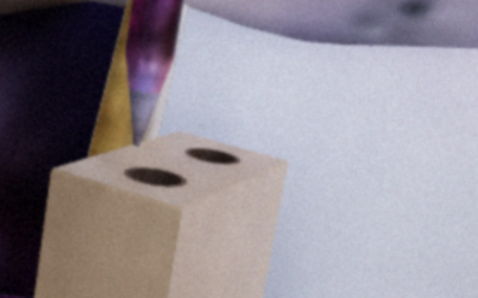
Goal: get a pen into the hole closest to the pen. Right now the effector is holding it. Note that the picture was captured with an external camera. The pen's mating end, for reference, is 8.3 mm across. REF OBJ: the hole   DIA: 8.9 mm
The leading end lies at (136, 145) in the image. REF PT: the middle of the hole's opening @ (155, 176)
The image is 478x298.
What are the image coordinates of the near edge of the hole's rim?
(154, 184)
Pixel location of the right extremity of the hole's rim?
(182, 181)
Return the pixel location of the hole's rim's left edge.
(128, 172)
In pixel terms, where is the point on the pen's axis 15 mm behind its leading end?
(150, 54)
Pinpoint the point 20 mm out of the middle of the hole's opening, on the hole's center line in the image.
(174, 57)
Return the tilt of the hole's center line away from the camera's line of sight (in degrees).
74.2°
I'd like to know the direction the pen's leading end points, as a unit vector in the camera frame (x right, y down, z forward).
[-0.15, 0.98, 0.13]
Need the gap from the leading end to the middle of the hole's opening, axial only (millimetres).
4.9 mm
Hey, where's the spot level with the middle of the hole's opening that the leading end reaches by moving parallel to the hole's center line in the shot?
(132, 174)
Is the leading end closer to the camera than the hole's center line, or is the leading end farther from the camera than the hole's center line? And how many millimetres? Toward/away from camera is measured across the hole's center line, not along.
closer, 0.7 mm
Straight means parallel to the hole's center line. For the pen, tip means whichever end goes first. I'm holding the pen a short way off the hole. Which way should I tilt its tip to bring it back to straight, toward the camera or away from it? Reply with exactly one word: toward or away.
away
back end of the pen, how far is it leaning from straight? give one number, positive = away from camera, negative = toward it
+6.0°
